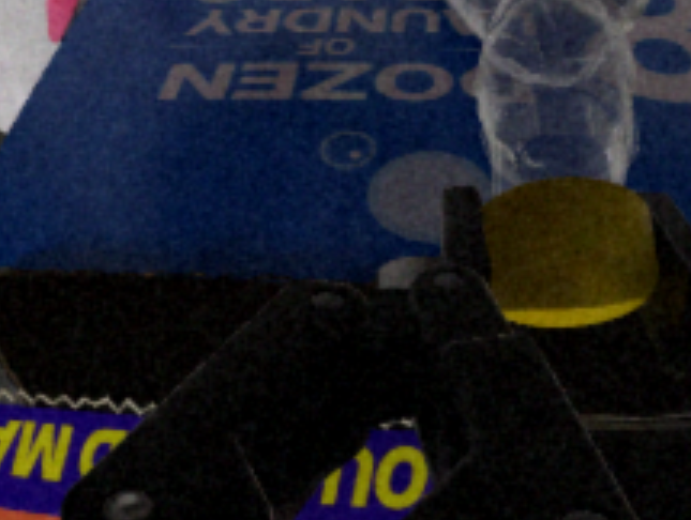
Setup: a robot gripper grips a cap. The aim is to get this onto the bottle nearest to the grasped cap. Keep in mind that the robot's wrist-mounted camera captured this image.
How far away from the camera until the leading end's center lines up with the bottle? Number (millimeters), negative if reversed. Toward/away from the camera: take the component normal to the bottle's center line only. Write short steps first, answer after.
Leading end at (561, 223), bottle at (559, 181)
Gap along the axis ≈ 15.0 mm
Pushed straight on, it lands at (557, 171)
Its miss has a component of 10.4 px toward the camera
Scale that way ≈ 3.47 px/mm
Offset = 10.4 / 3.47 = 3.0 mm
Answer: 3.0

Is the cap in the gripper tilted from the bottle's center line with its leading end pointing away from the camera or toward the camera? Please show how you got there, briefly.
If it were straight, the cap would be seen about 46° from end-on
It's seen about 60° from end-on
Its rear end leans 60 - 46 = 14° away from the camera, so its leading end points toward the camera
Answer: Toward
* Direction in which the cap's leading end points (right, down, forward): [0.01, -0.87, 0.49]
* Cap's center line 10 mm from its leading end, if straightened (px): (564, 261)
